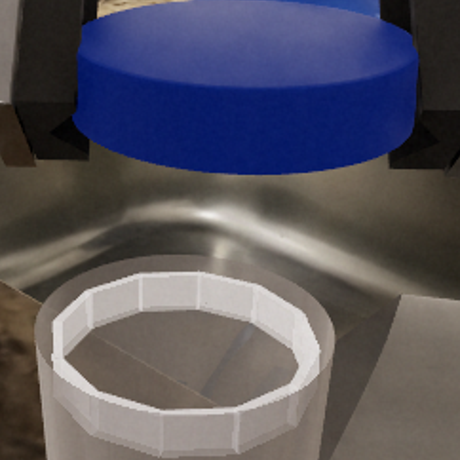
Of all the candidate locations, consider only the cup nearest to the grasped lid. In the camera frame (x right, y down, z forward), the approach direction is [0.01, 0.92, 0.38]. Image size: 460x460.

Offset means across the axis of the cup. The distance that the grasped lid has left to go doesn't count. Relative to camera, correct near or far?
Near
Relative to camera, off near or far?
Far
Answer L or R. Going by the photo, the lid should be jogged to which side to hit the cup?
L
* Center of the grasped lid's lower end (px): (238, 109)
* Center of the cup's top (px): (182, 334)
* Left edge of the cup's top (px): (50, 328)
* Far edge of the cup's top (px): (187, 270)
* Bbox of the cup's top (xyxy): [51, 272, 317, 416]
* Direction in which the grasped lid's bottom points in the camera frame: [0.01, 0.92, 0.39]
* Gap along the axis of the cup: 34.4 mm
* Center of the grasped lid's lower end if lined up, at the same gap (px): (187, 115)
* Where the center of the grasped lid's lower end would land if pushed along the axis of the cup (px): (229, 326)
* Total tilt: 0.4°
